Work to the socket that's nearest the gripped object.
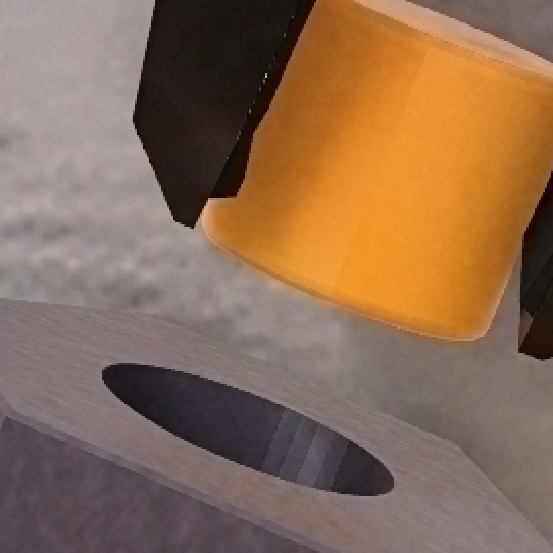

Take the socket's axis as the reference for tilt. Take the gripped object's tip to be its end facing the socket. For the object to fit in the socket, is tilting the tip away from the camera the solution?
Yes

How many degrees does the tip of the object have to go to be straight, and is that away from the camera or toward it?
3°, away from the camera
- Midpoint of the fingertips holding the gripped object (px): (369, 222)
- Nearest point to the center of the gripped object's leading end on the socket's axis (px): (311, 274)
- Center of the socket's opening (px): (248, 428)

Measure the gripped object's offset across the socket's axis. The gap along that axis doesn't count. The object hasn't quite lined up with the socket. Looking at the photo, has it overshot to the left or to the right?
It has overshot to the right.
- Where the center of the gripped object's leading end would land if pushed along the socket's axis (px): (278, 438)
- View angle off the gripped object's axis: 81°
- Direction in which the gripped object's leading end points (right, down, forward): [-0.37, 0.92, 0.08]
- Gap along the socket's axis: 15.2 mm
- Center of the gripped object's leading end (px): (340, 285)
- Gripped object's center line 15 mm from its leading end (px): (402, 130)
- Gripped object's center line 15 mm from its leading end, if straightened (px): (402, 131)
